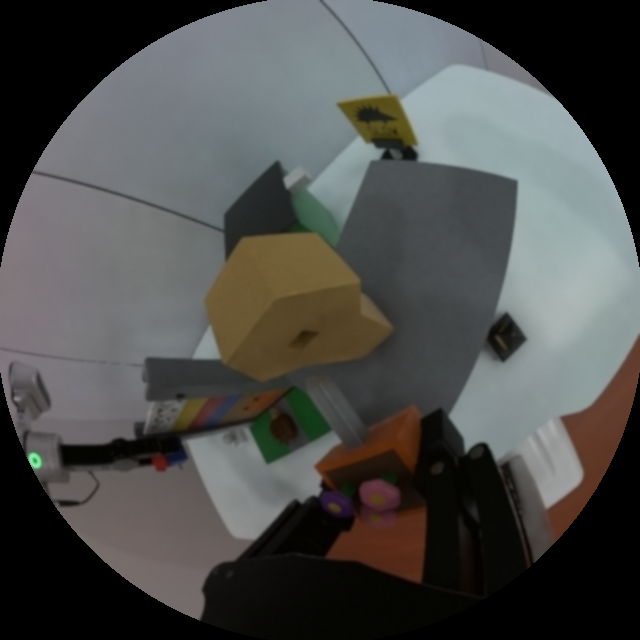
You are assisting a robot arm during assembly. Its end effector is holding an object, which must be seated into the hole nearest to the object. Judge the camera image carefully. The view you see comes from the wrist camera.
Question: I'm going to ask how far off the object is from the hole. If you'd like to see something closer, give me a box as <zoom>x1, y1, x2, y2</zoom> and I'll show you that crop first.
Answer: <zoom>240, 310, 420, 490</zoom>
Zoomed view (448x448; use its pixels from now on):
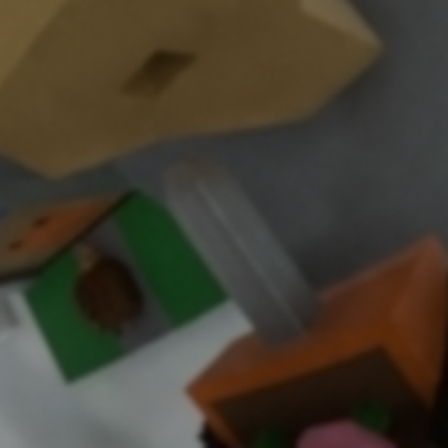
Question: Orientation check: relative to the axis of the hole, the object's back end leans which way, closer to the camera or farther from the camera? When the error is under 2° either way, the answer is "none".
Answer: farther
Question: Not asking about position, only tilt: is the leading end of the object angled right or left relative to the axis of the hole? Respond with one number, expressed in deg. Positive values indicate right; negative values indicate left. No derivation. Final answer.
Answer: -3
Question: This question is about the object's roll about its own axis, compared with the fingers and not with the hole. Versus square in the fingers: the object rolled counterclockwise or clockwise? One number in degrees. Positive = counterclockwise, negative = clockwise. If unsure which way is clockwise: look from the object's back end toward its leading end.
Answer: 2
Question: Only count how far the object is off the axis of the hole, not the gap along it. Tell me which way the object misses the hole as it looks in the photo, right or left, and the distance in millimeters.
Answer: Left, 3.2 millimeters
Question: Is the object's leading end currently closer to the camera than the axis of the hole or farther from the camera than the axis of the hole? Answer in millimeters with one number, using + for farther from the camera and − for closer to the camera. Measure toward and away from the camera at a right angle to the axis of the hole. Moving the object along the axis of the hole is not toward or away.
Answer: 11.4
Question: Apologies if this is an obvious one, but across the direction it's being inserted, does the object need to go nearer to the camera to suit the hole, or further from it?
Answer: nearer
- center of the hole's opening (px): (157, 74)
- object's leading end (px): (179, 162)
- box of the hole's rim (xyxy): [112, 49, 199, 96]
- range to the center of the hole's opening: 6.8 cm
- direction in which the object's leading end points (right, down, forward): [-0.56, -0.78, 0.27]
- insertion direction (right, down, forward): [-0.50, -0.74, 0.46]
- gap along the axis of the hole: 7.7 mm
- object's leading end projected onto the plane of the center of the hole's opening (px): (153, 116)
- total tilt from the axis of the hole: 12°
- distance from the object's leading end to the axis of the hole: 11.9 mm
